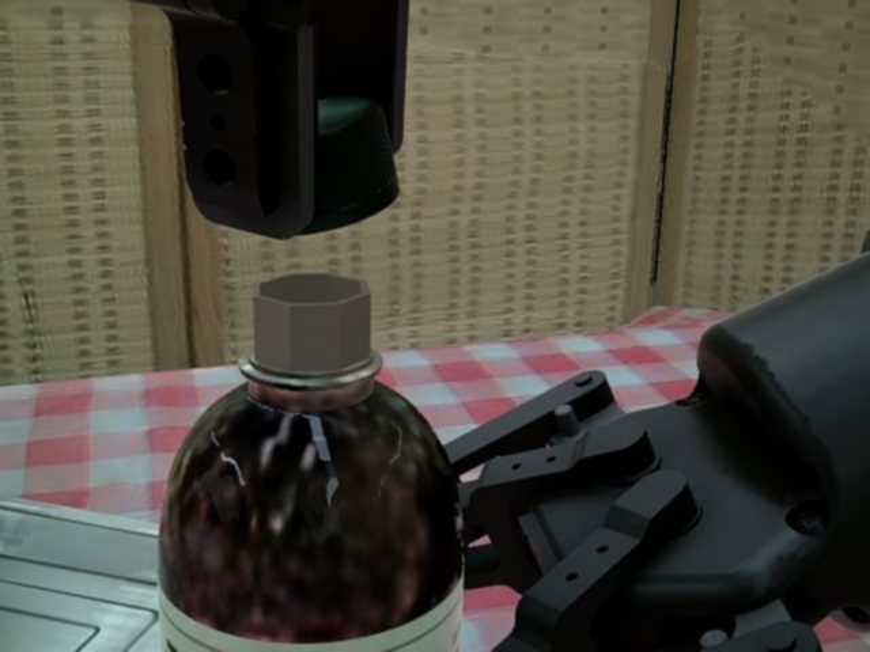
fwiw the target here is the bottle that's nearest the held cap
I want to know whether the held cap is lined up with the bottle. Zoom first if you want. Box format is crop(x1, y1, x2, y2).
crop(150, 80, 440, 370)
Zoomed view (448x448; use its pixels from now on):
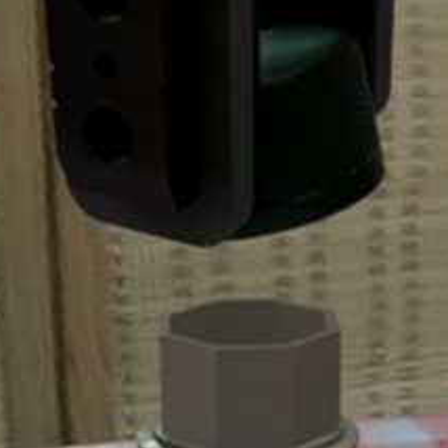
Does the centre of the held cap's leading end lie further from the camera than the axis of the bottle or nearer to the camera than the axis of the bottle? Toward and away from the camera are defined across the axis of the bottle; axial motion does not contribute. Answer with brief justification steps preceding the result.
Bottom at [269, 195], bottle at [247, 321]
Gap along the axis ≈ 16.8 mm
Pushed straight on, it lands at [270, 326]
Its miss has a component of 4.5 px nearer to the camera
Scale that way ≈ 2.2 px/mm
Offset = 4.5 / 2.2 = 2.0 mm
So: Nearer
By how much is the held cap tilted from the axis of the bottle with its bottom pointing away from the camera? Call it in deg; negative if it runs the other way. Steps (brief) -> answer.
If it were straight, the held cap would be seen about 78° from end-on
It's seen about 72° from end-on
Its tail end leans 78 - 72 = 6° nearer to the camera, so its bottom points further from the camera
So: 6
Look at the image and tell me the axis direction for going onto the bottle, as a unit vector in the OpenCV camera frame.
[-0.02, 0.95, 0.31]
